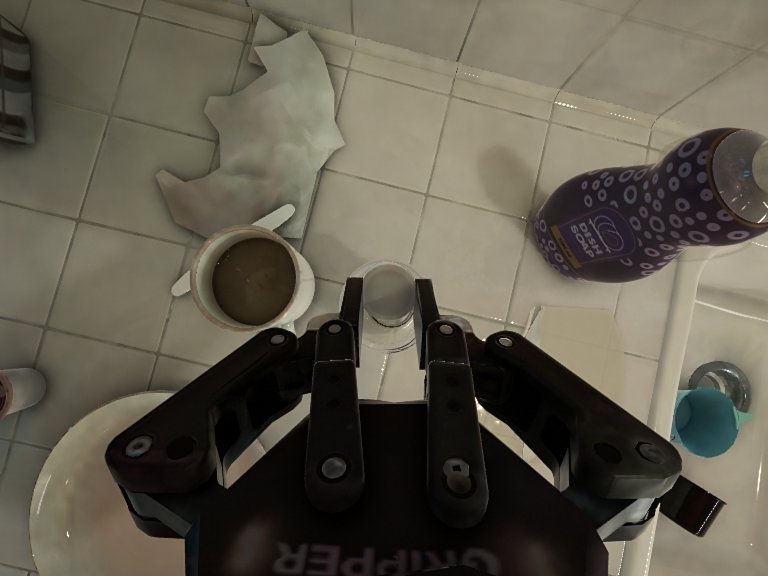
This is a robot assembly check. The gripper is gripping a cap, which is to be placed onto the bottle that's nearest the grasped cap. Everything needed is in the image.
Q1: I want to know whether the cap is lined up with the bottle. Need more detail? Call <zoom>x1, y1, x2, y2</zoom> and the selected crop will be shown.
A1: <zoom>300, 220, 440, 360</zoom>
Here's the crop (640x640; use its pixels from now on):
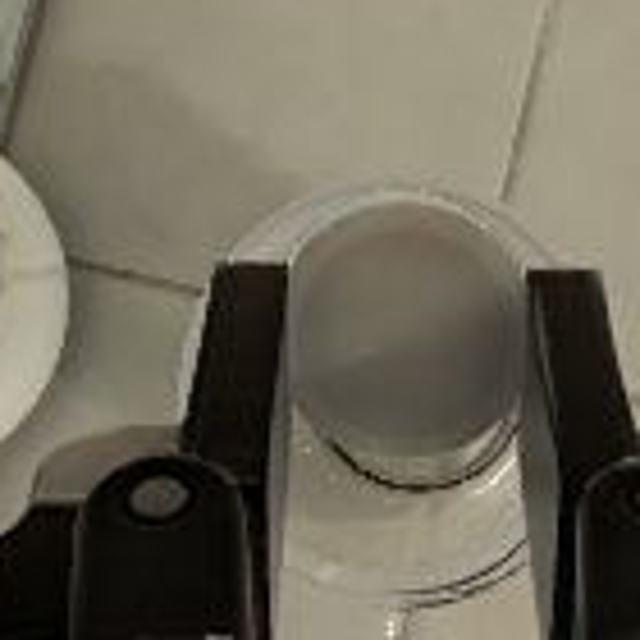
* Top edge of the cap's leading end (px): [400, 186]
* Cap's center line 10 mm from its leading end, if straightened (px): [405, 308]
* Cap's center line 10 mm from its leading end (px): [403, 330]
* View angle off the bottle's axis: 4.0°
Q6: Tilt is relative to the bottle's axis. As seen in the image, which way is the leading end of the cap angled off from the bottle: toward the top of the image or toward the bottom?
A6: top
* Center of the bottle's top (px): [420, 382]
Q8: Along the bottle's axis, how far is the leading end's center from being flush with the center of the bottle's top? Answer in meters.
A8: Unclear when looking along the axis: roughly 0.021 to 0.043 m. A look from the side would help.
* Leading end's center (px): [400, 314]
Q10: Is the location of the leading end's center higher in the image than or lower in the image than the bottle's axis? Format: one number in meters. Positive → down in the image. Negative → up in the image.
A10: -0.006
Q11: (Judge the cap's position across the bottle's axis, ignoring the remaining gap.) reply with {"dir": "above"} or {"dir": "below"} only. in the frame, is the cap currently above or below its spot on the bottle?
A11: {"dir": "above"}
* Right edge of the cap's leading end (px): [527, 315]
